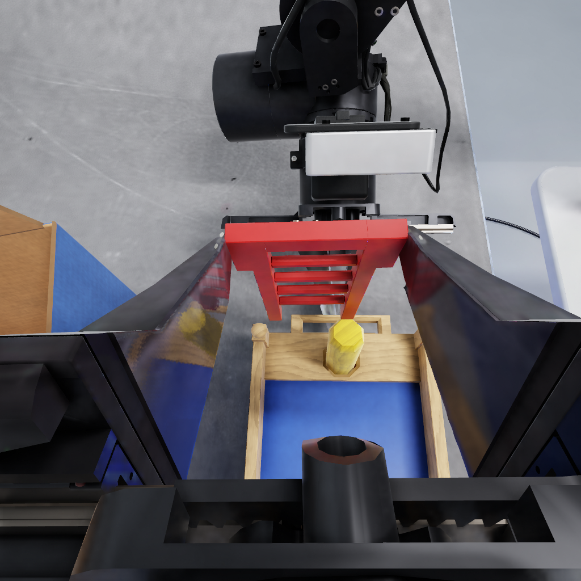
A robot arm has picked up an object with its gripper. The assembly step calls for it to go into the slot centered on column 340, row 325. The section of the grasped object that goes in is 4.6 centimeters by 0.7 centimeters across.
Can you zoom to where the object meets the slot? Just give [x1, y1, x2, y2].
[200, 180, 410, 390]
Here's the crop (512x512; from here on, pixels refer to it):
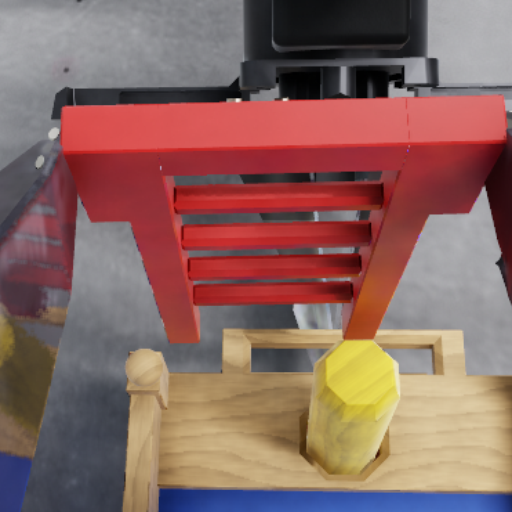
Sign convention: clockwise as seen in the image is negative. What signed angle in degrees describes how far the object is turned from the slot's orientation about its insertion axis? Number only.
1.8
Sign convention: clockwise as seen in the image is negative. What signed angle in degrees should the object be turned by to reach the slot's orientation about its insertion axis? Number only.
-1.8
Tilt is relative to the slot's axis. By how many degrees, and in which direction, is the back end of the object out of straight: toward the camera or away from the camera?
3.5°, toward the camera
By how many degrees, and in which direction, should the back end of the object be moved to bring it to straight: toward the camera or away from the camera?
3.5°, away from the camera
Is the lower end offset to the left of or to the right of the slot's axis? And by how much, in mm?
left, 17.7 mm
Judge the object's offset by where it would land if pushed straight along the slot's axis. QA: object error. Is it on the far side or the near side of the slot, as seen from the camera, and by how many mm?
Near side, 5.1 mm
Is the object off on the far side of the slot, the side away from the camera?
No
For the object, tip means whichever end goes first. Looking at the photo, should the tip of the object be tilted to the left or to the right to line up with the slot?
To the right.
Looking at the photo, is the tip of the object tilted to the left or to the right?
To the left.
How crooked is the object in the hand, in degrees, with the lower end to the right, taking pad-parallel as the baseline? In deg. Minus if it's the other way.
-0.6
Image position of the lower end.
[270, 332]
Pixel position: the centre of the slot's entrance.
[342, 355]
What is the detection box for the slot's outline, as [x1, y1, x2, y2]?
[244, 335, 440, 374]
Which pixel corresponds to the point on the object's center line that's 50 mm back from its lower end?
[274, 257]
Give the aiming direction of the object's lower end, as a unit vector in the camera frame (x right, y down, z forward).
[0.03, 0.33, 0.94]
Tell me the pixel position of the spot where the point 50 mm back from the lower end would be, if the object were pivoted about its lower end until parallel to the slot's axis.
[267, 241]
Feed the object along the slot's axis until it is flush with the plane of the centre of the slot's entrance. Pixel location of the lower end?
[271, 367]
